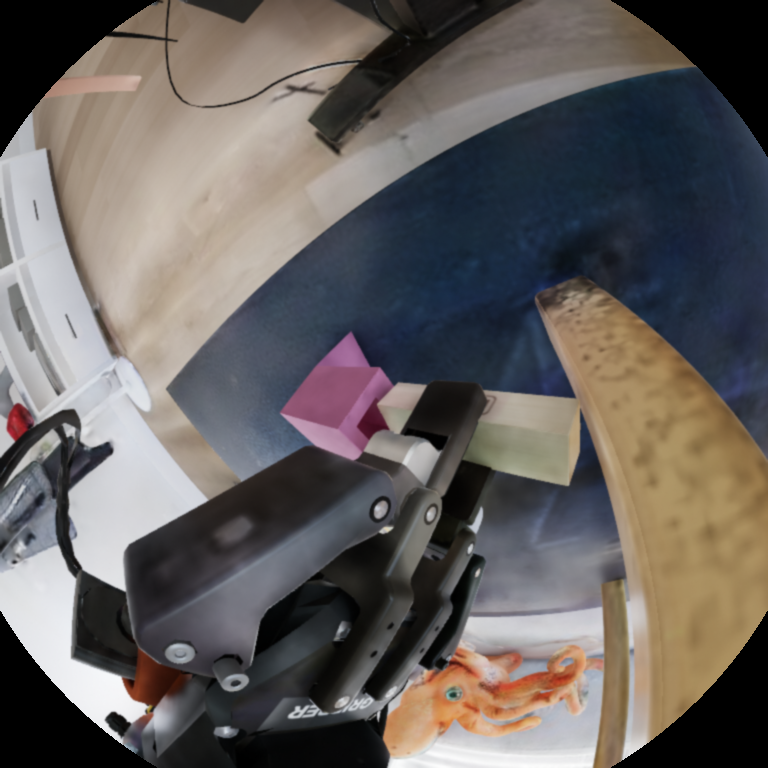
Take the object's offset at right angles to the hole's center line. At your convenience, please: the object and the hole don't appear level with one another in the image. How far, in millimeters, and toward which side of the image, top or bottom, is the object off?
Toward the top, 7.5 mm

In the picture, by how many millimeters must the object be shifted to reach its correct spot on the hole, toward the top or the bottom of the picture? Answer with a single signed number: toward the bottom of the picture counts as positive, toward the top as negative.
+7.5 mm

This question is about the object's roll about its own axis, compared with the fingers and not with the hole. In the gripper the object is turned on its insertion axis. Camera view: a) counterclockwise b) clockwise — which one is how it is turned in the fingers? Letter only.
b

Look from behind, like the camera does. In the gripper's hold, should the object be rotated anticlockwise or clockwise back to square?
It should be rotated anticlockwise by 12 degrees.

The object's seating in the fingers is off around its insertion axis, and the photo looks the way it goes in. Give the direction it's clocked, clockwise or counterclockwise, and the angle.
clockwise, 12°

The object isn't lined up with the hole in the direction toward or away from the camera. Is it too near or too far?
Too far

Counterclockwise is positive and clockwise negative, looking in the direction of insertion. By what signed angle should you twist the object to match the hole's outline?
+12°
